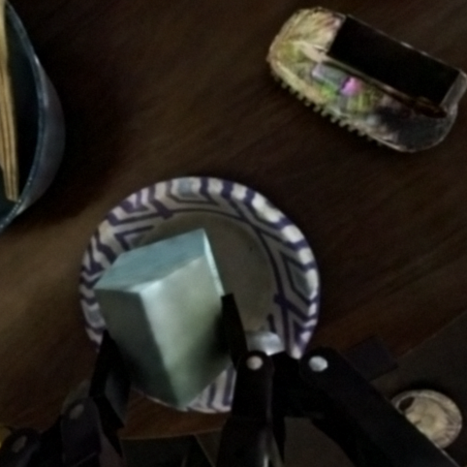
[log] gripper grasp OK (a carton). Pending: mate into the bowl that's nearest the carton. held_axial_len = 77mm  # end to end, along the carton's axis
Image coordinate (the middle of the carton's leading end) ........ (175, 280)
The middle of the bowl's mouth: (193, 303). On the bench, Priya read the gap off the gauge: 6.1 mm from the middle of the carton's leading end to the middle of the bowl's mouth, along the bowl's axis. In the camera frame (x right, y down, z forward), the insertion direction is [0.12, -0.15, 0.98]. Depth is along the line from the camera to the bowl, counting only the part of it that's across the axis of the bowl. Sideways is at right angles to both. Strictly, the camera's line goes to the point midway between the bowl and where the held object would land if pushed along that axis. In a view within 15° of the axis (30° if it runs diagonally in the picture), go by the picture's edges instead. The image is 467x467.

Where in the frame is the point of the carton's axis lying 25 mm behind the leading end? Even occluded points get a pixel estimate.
(172, 297)
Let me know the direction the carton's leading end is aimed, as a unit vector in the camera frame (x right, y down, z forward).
[0.00, -0.23, 0.97]
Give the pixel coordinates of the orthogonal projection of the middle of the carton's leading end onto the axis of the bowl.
(192, 306)
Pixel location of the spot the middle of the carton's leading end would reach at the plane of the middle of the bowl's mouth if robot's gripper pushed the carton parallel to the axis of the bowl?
(177, 277)
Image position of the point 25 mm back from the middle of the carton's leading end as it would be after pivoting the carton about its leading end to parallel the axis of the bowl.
(166, 293)
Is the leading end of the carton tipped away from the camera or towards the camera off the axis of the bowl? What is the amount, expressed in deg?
1.3° towards
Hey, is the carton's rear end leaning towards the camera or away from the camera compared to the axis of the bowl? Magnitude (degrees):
1.3° away
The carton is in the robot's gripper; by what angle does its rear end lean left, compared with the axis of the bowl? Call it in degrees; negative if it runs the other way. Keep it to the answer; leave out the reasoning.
-8.3
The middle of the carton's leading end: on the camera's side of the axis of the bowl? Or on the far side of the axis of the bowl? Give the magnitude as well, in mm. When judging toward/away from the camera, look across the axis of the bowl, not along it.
9.7 mm to the camera's side
